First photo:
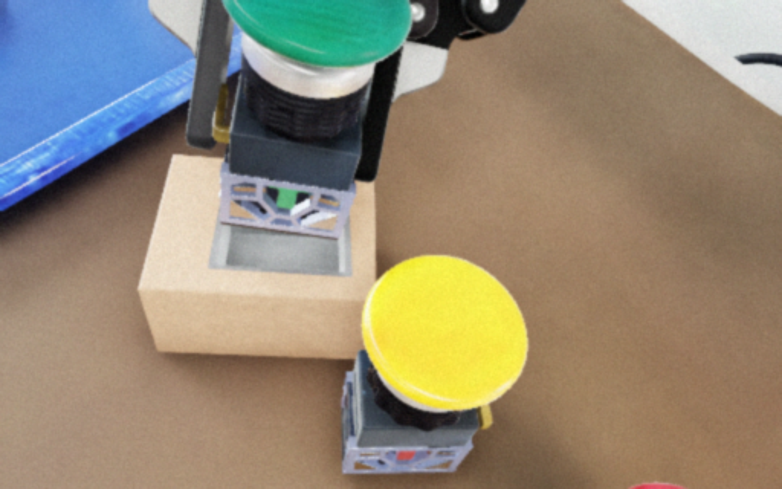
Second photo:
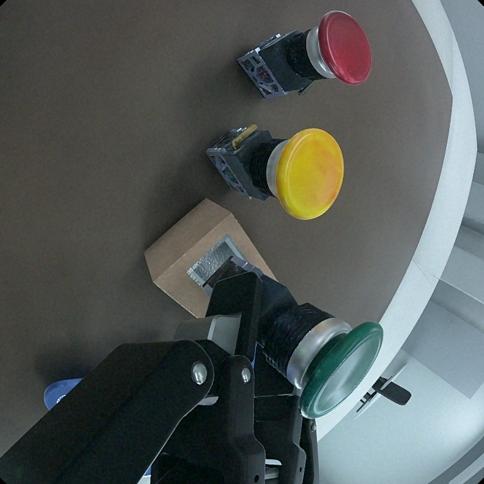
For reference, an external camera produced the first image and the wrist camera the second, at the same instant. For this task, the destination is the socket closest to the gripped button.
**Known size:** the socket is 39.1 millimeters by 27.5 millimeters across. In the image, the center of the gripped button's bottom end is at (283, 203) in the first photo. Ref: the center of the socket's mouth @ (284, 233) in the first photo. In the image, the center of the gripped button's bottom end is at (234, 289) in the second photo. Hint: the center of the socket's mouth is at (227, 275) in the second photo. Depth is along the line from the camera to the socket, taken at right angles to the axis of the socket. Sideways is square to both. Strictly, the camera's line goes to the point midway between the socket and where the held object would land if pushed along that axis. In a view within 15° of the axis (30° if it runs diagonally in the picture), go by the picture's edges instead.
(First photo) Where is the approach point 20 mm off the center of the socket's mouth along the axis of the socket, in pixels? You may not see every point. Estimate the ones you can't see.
(285, 191)
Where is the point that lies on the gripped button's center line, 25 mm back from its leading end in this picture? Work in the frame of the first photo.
(293, 150)
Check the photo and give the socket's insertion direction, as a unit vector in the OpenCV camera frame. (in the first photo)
[-0.15, 0.60, 0.78]
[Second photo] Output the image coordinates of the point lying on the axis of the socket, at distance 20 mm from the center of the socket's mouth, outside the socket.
(243, 294)
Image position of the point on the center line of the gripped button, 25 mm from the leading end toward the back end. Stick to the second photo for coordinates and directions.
(259, 310)
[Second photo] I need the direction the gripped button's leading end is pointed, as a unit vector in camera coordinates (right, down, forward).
[-0.50, -0.23, 0.83]
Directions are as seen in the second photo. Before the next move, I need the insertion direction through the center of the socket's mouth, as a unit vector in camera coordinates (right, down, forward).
[-0.48, -0.36, 0.80]
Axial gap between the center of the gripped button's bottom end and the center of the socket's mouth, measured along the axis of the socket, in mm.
12.0 mm
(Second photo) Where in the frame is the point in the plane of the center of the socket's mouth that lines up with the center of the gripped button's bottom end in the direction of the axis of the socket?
(224, 279)
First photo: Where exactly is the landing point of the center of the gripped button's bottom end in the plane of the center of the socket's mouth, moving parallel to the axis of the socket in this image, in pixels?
(283, 227)
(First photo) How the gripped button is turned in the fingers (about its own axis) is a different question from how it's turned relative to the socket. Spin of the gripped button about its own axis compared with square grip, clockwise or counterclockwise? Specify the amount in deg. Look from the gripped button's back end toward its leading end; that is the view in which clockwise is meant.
0 deg
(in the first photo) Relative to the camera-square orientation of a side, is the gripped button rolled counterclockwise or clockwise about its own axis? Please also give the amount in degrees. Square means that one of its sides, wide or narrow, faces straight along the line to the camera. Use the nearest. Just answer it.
Counterclockwise, 4 deg
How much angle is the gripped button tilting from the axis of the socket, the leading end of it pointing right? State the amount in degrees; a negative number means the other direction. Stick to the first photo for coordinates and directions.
-6
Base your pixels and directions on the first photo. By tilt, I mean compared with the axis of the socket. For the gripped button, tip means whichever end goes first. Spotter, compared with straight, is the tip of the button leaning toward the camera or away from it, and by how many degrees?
Away from the camera, 6°
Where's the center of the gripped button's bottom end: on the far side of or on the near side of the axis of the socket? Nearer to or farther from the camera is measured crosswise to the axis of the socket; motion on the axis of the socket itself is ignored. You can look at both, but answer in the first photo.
Far side
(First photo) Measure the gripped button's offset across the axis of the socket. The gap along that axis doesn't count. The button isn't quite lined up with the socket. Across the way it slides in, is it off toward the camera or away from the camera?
away
